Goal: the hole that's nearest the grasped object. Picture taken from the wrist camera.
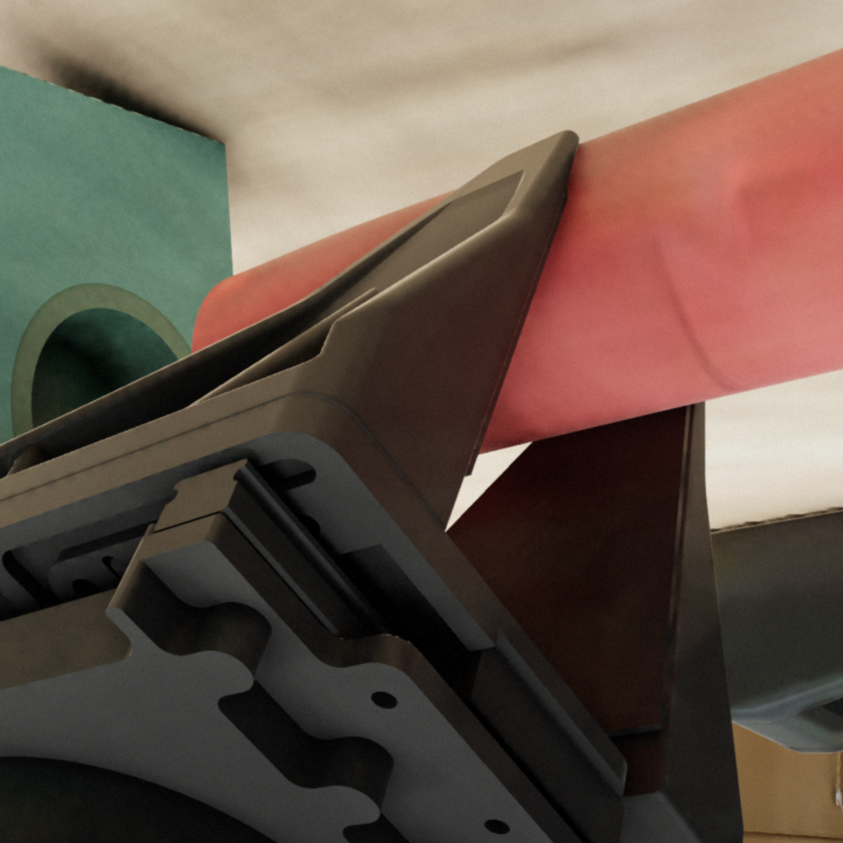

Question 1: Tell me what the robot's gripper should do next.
Swing the grasped object's rear end 2.2 degrees toward the bottom of the picture and 3.0 degrees toward the viewer, pivoting on its leading end. Then slide it straight in.
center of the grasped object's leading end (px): (264, 387)
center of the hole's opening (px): (122, 426)
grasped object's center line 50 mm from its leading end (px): (523, 309)
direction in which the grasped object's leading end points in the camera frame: [-0.77, 0.22, 0.60]
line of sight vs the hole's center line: 43.6 degrees
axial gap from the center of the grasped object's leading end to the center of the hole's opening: 34.2 mm
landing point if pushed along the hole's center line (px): (127, 421)
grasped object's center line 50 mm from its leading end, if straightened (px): (518, 324)
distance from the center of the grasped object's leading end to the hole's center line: 1.8 mm
